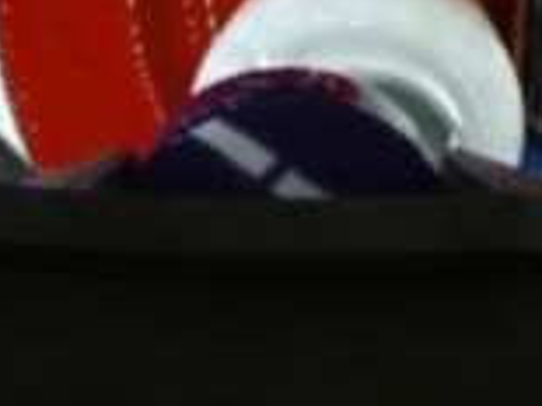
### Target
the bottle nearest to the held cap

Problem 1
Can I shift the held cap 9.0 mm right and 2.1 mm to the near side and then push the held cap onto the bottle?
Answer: Not yet. Swing the held cap's rear end 5° left, pivoting on its leading end. Then make that move, and slide it straight on.
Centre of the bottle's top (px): [351, 180]
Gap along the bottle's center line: 12.6 mm
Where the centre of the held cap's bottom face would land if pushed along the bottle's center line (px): [293, 183]
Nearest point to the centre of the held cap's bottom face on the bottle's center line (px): [348, 207]
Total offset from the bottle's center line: 9.3 mm
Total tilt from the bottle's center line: 5°
